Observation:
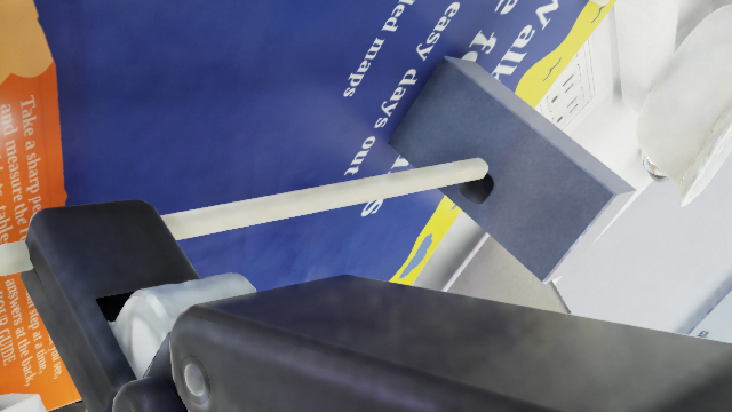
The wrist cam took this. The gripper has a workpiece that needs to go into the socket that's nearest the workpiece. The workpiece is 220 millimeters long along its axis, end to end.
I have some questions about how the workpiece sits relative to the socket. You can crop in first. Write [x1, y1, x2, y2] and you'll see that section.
[420, 100, 560, 240]
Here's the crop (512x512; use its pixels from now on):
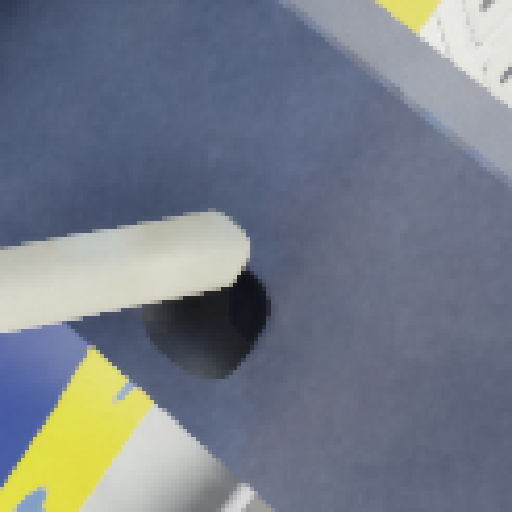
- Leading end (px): (219, 248)
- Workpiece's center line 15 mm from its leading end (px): (103, 271)
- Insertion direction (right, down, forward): [0.54, -0.08, 0.84]
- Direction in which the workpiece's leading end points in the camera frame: [0.67, -0.14, 0.73]
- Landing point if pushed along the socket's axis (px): (262, 245)
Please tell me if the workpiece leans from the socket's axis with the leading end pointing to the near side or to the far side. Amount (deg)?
Near side, 10 deg
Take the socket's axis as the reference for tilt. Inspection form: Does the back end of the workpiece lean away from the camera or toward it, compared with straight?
The back end leans 10° away from the camera.
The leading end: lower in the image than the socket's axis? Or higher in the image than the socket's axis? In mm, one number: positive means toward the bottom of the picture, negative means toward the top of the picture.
-4.7
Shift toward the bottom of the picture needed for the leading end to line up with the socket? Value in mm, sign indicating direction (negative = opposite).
+4.7
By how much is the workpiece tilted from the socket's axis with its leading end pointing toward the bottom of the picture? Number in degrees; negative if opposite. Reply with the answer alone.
-3
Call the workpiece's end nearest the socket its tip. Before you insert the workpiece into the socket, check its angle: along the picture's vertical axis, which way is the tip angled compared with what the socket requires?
Up
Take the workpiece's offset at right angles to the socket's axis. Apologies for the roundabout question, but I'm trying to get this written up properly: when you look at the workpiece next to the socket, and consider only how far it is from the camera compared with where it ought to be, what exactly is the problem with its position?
It's too close to the camera
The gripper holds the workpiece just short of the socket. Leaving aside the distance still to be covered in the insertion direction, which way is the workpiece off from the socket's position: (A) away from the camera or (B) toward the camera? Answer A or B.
B
